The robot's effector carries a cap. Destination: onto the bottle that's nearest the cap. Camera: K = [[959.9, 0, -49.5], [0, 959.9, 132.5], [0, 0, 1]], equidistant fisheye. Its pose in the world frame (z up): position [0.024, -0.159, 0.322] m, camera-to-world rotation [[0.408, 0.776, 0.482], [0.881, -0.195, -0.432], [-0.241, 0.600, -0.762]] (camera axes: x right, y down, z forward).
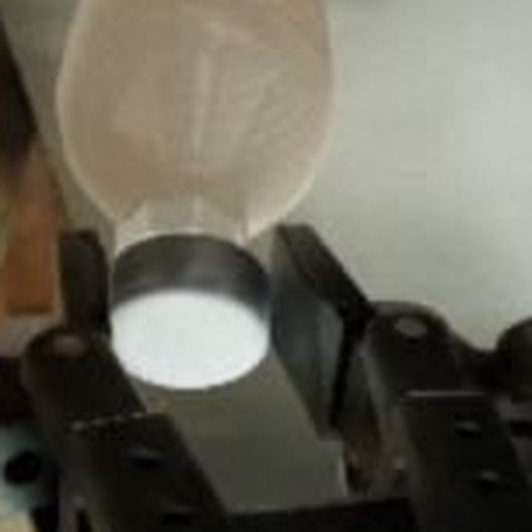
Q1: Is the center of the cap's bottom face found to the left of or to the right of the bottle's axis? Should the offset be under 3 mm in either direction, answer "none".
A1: none
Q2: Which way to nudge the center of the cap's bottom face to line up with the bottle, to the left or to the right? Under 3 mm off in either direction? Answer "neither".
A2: neither
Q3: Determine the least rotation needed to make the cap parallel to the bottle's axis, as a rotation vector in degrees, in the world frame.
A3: [-2, -5, 0]
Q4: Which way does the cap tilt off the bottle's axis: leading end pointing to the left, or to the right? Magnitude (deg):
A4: 0°
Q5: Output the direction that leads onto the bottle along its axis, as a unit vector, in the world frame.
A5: [0.00, 0.00, -1.00]
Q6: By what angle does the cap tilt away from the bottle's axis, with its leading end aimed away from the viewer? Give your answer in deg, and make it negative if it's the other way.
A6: -5
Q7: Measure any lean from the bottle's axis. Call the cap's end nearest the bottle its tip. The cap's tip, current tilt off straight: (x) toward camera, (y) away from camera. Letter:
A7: x
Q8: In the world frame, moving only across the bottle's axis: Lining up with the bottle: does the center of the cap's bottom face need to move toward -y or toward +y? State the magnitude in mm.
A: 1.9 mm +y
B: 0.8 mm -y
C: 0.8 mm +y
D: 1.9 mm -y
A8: D
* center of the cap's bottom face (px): [187, 286]
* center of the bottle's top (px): [178, 277]
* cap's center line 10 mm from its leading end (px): [183, 330]
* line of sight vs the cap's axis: 51°
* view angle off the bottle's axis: 46°
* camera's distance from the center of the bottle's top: 17.7 cm
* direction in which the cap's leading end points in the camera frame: [0.24, -0.67, 0.71]
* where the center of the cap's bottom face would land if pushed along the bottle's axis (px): [188, 277]
